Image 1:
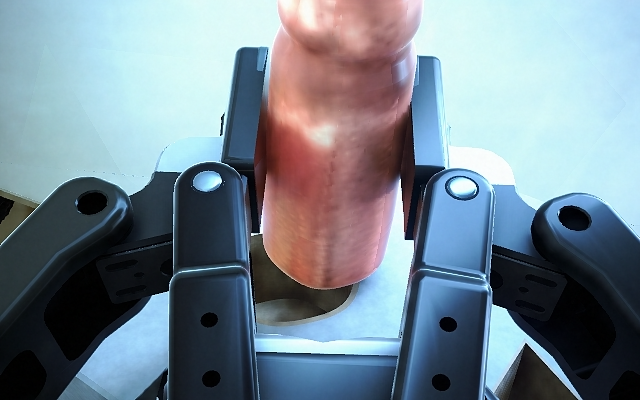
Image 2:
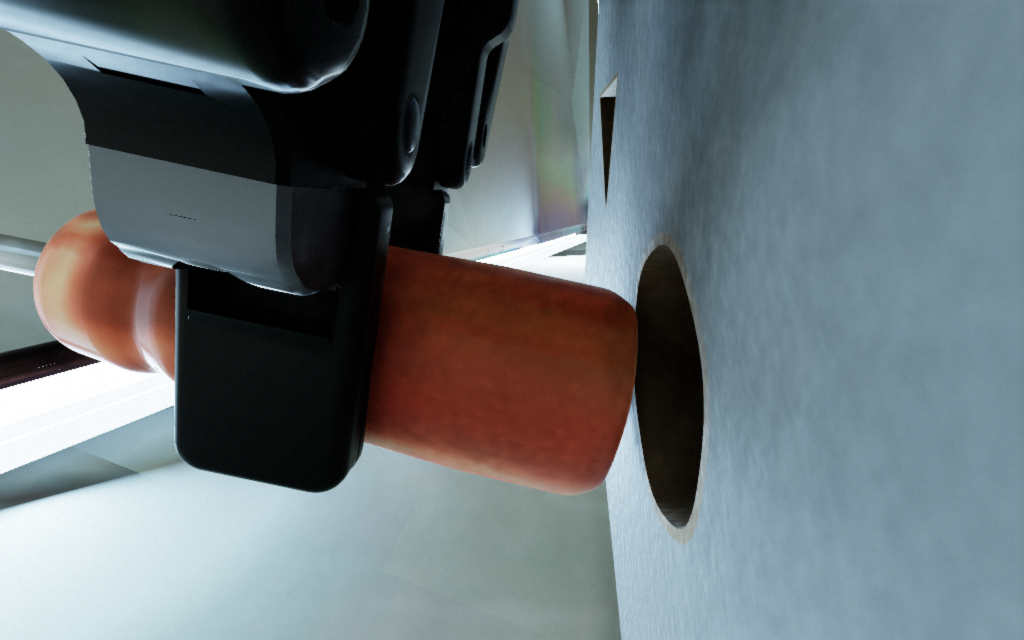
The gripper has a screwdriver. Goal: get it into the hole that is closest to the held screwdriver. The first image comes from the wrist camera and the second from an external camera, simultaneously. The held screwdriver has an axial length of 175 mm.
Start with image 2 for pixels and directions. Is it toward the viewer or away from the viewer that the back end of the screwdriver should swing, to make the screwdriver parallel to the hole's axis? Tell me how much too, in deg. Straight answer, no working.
5° away
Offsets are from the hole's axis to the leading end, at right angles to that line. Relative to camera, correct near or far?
Near
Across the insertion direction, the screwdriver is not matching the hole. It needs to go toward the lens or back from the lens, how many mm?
Toward the lens, 11.7 mm.
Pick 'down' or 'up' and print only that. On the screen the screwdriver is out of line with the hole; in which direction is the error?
down
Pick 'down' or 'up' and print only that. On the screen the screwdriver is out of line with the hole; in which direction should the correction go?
up
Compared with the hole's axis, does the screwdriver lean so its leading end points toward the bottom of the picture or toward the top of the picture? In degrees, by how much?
14° down
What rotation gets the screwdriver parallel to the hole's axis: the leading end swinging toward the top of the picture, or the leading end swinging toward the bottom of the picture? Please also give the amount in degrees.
14° up
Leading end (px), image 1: (325, 244)
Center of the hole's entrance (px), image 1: (286, 272)
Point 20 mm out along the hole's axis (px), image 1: (287, 210)
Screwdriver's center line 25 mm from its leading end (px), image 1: (331, 182)
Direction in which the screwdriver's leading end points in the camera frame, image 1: [-0.06, 0.65, 0.76]
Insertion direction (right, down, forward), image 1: [-0.05, 0.82, 0.58]
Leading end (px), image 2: (612, 394)
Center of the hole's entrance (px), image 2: (658, 380)
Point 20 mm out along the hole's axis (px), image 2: (510, 382)
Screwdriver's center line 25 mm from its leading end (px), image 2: (460, 360)
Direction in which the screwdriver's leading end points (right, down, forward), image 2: [0.98, 0.22, -0.03]
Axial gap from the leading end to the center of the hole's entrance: 4.7 mm
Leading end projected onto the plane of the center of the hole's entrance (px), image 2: (642, 394)
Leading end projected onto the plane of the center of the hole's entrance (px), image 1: (324, 258)
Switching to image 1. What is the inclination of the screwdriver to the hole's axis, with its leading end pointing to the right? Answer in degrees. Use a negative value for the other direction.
-1
